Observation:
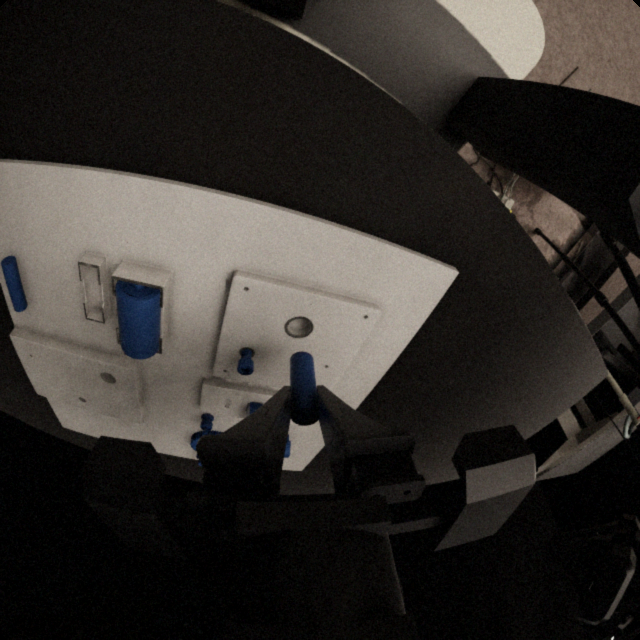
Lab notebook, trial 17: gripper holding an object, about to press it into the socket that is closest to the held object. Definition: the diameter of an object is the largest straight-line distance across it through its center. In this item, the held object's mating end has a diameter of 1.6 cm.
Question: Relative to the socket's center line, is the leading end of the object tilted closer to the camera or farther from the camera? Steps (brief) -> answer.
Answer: If it were straight, the object would be seen about 49° from end-on
It's seen about 41° from end-on
Its rear end leans 49 - 41 = 8° closer to the camera, so its leading end points farther from the camera
So: Farther
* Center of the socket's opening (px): (298, 327)
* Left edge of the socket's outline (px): (287, 328)
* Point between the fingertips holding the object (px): (305, 390)
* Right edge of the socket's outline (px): (310, 326)
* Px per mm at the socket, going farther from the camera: 1.0
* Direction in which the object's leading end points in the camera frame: [-0.08, -0.55, 0.83]
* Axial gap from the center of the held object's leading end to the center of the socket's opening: 32.5 mm
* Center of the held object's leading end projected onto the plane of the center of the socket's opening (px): (299, 327)
